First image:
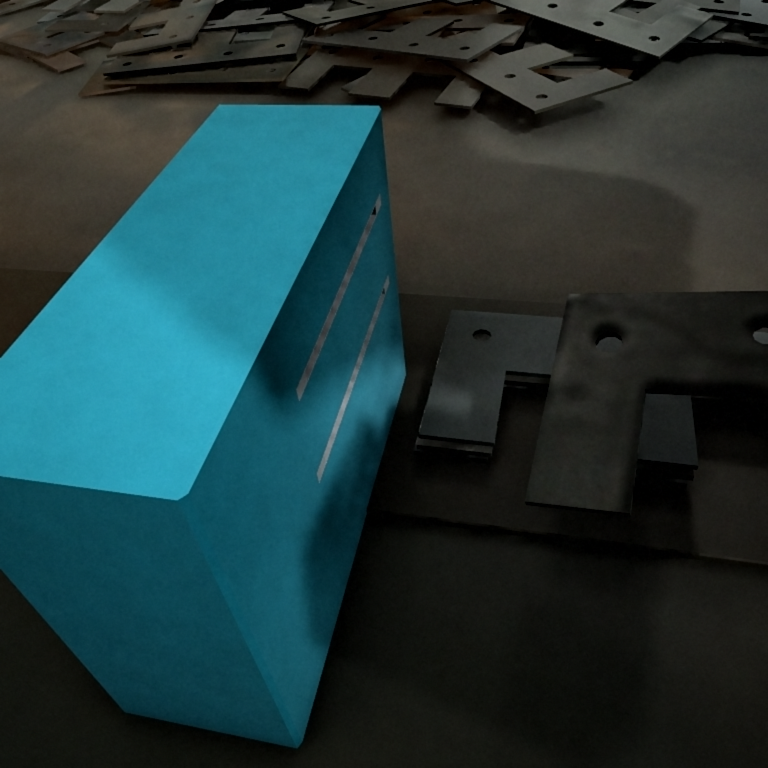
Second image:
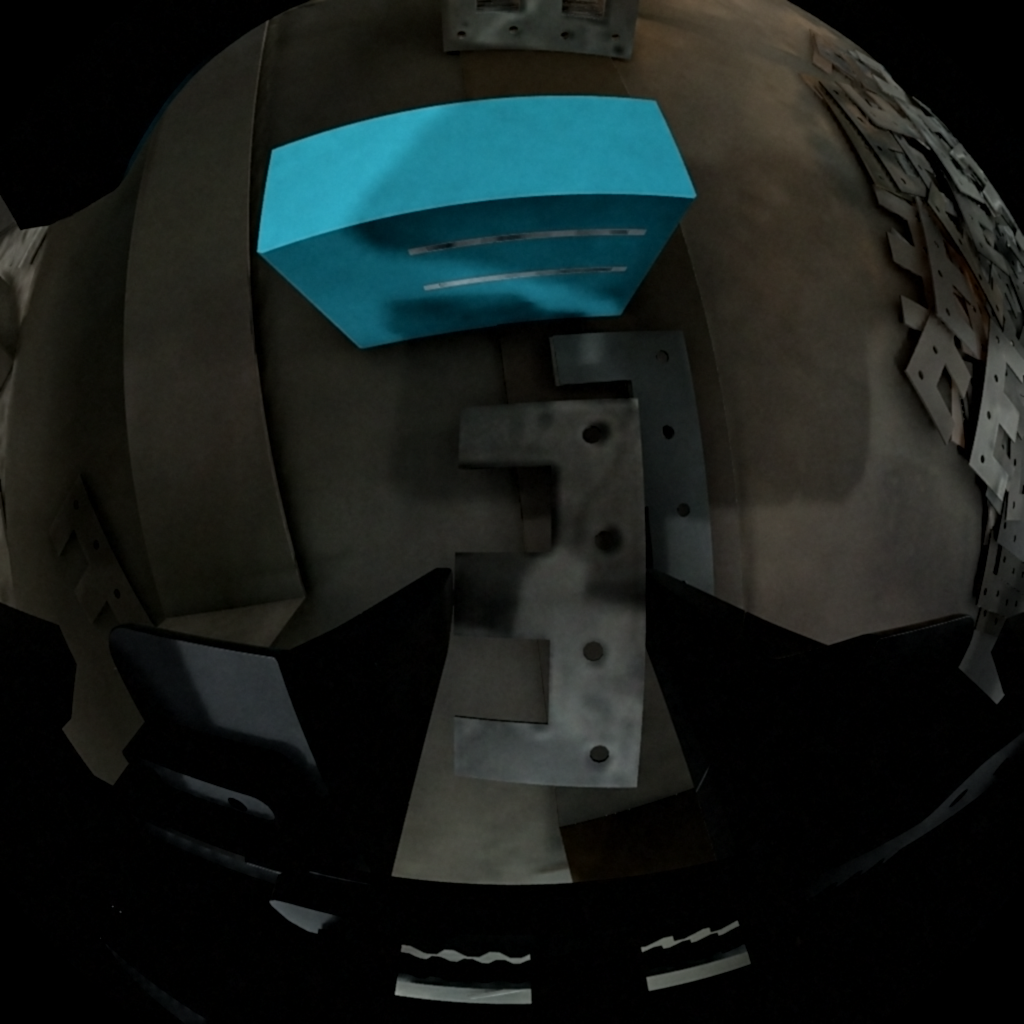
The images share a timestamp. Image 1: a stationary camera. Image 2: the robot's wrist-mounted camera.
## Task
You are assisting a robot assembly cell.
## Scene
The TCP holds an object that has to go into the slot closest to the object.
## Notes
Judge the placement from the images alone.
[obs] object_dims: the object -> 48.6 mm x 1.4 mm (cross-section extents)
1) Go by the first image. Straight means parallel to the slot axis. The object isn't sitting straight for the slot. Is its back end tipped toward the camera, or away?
Toward
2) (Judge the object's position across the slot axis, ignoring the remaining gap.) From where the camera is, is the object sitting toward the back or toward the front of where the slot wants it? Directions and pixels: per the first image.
back
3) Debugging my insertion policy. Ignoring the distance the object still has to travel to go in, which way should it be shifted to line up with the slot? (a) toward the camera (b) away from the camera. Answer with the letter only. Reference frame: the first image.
a
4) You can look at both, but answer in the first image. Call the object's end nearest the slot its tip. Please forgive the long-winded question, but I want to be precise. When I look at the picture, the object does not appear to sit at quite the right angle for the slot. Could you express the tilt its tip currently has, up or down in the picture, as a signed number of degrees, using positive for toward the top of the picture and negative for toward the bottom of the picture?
-2.7°
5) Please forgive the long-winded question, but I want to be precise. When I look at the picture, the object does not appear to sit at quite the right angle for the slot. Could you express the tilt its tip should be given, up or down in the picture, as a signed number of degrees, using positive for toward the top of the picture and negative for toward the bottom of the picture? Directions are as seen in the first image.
+2.7°
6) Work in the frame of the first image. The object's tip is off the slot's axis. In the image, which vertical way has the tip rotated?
Down
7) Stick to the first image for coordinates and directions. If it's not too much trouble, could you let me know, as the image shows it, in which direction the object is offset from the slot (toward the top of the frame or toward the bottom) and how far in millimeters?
Toward the bottom of the frame, 2 mm
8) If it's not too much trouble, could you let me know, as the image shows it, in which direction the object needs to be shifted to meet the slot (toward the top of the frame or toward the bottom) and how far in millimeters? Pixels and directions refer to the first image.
Toward the top of the frame, 2 mm
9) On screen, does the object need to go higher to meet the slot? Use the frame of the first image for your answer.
Yes
